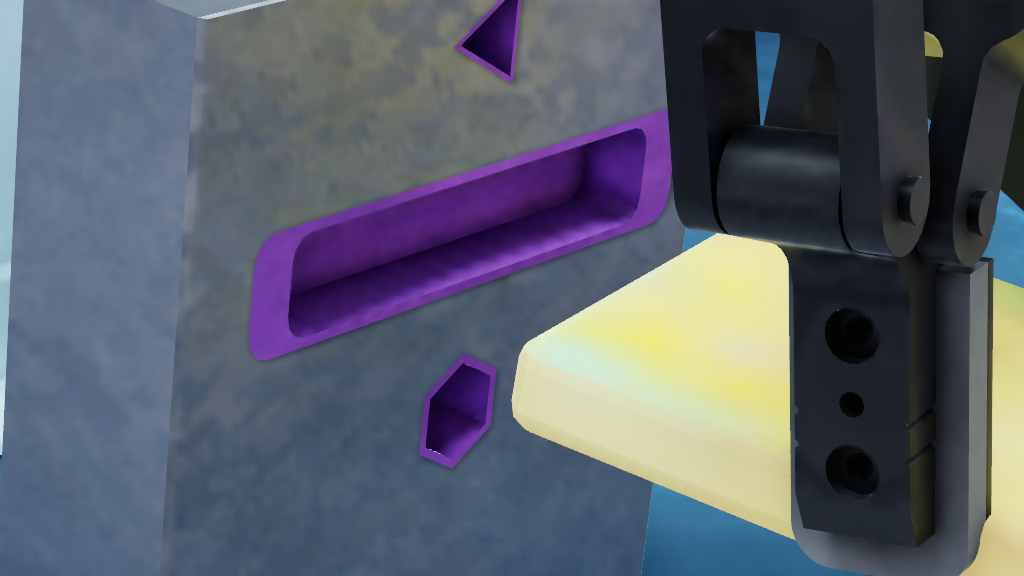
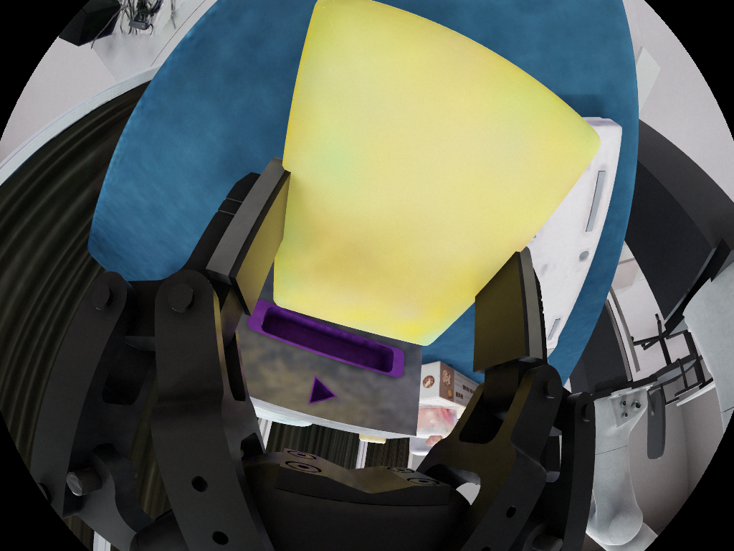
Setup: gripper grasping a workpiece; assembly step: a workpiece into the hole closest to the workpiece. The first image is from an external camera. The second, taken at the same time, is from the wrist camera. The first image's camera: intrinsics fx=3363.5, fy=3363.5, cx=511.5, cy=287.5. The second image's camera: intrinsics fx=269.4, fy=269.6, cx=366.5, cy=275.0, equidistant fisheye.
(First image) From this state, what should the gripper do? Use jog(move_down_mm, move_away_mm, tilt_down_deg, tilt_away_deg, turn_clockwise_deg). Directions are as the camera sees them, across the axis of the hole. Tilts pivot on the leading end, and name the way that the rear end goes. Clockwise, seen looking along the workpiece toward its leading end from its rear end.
jog(-0.9, 0.2, 1, -9, 0)
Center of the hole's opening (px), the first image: [477, 227]
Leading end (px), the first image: [640, 301]
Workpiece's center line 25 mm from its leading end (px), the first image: [810, 366]
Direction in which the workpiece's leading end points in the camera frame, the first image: [-0.84, -0.33, 0.42]
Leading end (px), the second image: [354, 318]
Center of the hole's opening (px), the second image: [331, 341]
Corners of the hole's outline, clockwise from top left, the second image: [268, 304], [394, 349], [391, 373], [259, 329]
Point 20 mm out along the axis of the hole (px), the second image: [345, 327]
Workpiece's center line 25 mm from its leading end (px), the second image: [372, 284]
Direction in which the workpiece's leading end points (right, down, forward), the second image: [-0.29, 0.62, 0.73]
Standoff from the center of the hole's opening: 29 mm
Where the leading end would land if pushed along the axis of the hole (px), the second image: [332, 340]
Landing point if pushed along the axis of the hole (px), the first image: [473, 234]
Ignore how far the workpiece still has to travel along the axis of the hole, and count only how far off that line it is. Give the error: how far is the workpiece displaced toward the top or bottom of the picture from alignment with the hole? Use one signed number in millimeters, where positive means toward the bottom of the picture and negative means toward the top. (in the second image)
-1 mm
